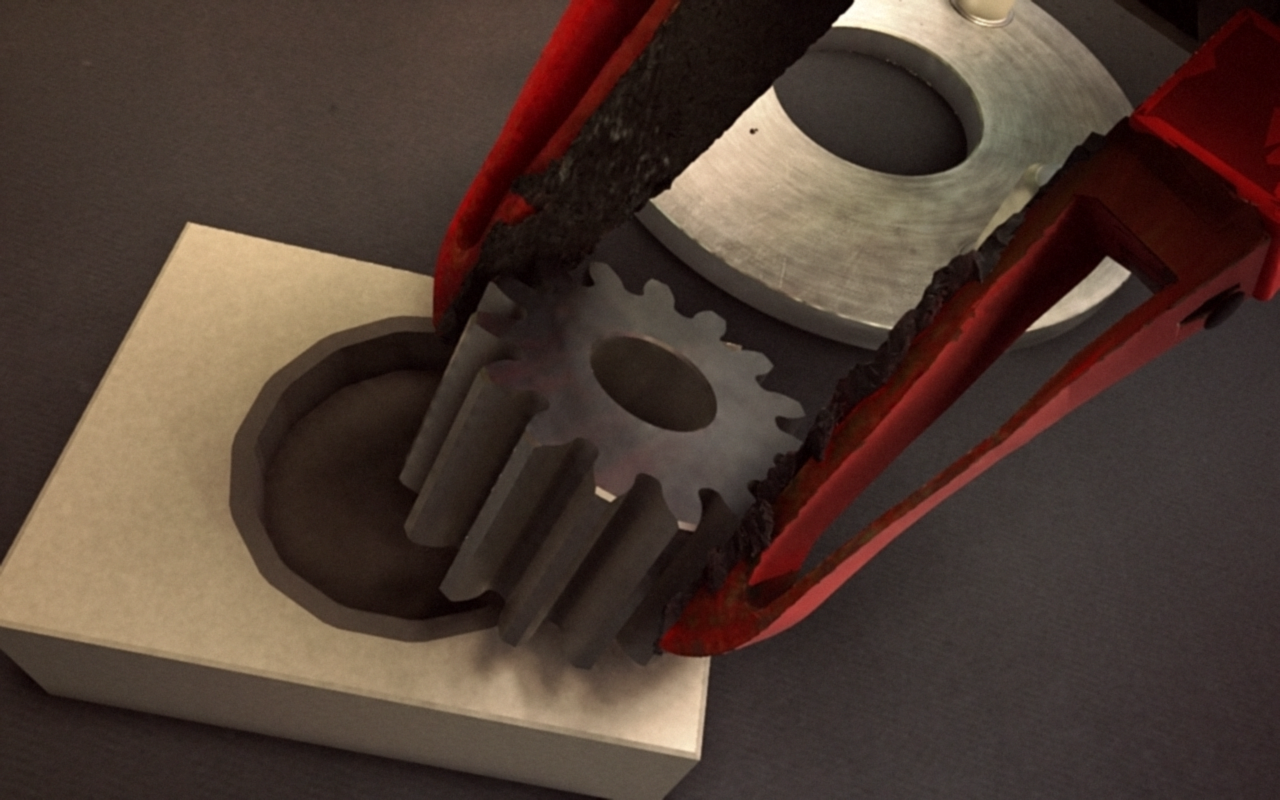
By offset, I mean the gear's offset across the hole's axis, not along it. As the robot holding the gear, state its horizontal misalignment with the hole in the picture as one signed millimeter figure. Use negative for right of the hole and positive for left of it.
-18.8 mm
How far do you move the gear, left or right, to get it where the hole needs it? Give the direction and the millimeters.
18.8 mm left
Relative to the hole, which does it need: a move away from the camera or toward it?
away
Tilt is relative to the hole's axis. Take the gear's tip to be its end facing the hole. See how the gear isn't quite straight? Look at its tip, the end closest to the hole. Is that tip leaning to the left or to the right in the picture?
Left
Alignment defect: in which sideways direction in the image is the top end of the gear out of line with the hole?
Right
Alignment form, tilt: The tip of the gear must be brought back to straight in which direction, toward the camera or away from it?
The tip must be brought back 17° away from the camera.
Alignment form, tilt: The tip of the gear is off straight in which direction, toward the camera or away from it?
The tip is off straight by 17° toward the camera.
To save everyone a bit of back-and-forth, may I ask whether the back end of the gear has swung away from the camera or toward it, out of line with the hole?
Away
